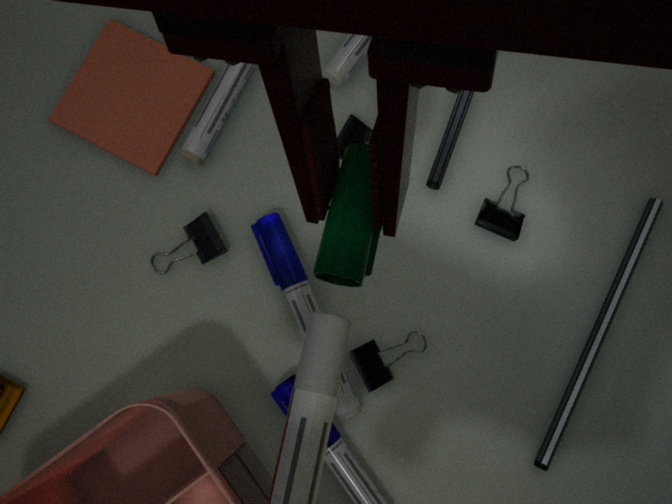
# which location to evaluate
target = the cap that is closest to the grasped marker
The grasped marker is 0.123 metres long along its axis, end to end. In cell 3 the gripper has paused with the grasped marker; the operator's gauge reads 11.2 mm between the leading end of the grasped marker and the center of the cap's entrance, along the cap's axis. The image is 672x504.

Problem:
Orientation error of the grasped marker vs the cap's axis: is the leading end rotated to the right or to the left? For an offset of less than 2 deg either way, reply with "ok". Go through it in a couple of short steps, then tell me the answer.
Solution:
Leading end at (331, 316)
50 mm back along its center line: (295, 481)
If it were straight, that would be at (294, 481)
The difference has a component of 2.0 px to the right
At about 3.41 px/mm, that's 2.0 / 3.41 = 0.6 mm
Its back end leans asin(0.6 / 50) = 1° that way, so its leading end points to the left
Answer: ok
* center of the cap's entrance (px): (337, 280)
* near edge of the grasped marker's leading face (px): (331, 312)
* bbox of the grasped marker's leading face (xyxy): [310, 310, 352, 321]
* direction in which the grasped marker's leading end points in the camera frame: [0.21, -0.95, 0.24]
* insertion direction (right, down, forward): [0.22, -0.95, 0.23]
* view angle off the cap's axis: 79 deg
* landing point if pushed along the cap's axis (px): (338, 281)
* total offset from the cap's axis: 2.0 mm
